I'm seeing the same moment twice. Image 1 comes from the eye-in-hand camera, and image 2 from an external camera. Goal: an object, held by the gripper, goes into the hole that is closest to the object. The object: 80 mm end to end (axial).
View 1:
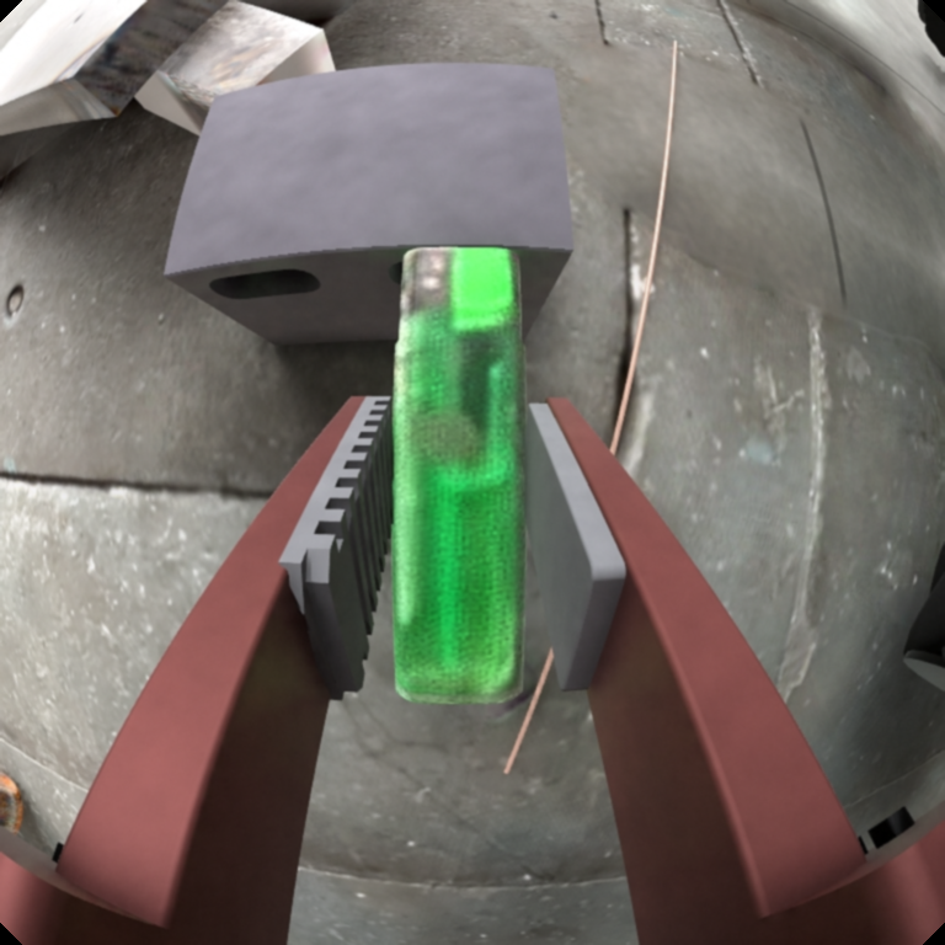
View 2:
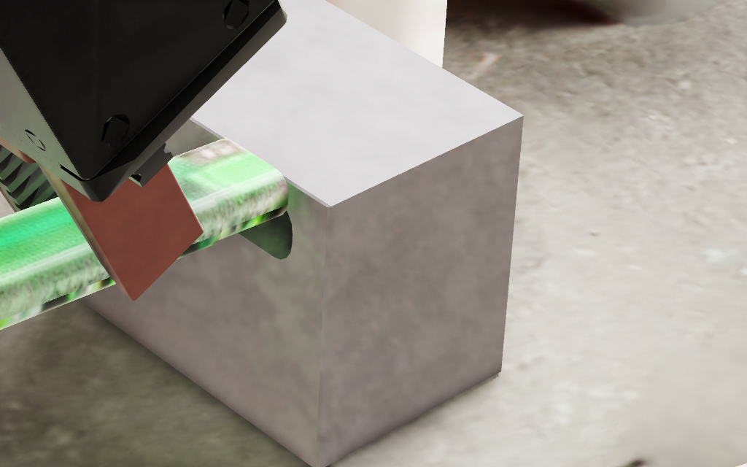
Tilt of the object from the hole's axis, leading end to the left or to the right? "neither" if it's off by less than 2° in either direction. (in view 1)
neither
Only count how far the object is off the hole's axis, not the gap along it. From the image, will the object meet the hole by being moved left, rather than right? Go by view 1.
Yes
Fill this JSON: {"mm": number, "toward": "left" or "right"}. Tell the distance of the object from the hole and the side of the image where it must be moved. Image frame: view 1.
{"mm": 2, "toward": "left"}
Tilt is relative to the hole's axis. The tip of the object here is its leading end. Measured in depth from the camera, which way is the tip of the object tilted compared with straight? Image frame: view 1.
Away from the camera
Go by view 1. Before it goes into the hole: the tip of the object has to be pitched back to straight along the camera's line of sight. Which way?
Toward the lens
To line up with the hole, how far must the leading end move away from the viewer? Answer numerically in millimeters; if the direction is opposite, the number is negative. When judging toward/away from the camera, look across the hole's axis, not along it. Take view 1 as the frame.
10
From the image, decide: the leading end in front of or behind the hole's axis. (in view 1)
In front
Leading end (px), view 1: [461, 260]
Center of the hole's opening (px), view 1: [450, 274]
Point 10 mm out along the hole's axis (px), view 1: [450, 318]
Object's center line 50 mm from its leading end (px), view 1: [459, 531]
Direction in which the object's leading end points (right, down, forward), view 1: [0.00, -1.00, 0.04]
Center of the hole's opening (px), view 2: [249, 210]
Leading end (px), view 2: [251, 176]
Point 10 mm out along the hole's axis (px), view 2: [211, 228]
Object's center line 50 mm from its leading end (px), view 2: [52, 253]
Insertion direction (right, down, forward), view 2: [0.73, -0.35, 0.58]
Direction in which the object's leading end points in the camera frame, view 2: [0.73, -0.30, 0.62]
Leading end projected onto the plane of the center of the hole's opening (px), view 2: [257, 174]
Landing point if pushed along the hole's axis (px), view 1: [461, 254]
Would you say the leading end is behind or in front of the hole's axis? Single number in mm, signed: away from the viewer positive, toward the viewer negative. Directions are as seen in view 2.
-8
